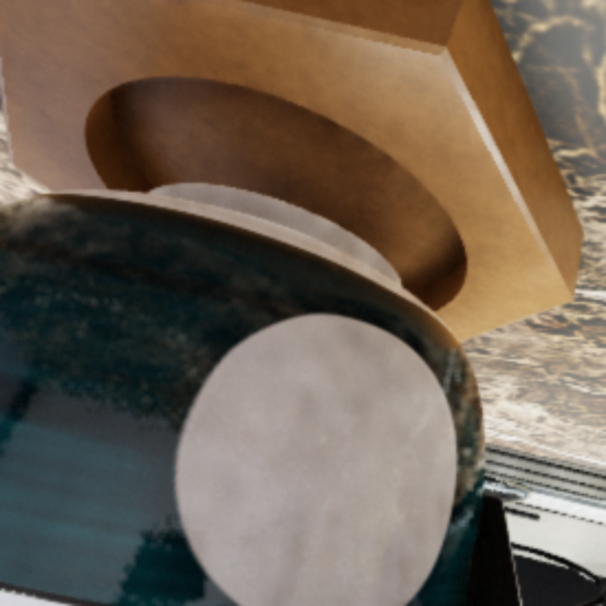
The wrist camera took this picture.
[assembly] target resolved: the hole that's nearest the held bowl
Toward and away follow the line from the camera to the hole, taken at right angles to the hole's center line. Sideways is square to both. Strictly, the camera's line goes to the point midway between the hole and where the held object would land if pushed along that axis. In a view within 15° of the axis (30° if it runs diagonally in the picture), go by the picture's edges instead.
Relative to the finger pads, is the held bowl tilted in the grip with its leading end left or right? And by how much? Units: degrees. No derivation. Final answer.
right, 4°

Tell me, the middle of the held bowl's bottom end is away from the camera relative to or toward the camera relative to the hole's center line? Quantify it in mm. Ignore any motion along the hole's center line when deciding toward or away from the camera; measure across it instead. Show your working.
Leading end at x=277, y=256, hole at x=283, y=231
Gap along the axis ≈ 3.9 mm
Pushed straight in, it lands at x=284, y=242
Its miss has a component of 9.7 px away from the camera
Scale that way ≈ 2.01 px/mm
Offset = 9.7 / 2.01 = 4.8 mm
Final answer: away, 4.8 mm

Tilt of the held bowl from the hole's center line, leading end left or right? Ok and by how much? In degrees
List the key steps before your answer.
Leading end at x=277, y=256
50 mm back along its center line: x=194, y=480
If it were straight, that would be at x=178, y=476
The difference has a component of 16.4 px right
At about 5.46 px/mm, that's 16.4 / 5.46 = 3.0 mm
Its back end leans asin(3.0 / 50) = 3° that way, so its leading end points left
Final answer: left, 3°

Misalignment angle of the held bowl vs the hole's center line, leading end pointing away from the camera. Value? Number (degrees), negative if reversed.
-5
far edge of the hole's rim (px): x=255, y=293
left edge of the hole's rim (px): x=85, y=143
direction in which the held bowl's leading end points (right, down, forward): [0.22, -0.90, 0.37]
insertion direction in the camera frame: [0.24, -0.85, 0.47]
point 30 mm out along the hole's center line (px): x=228, y=352
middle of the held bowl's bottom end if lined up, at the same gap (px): x=277, y=245
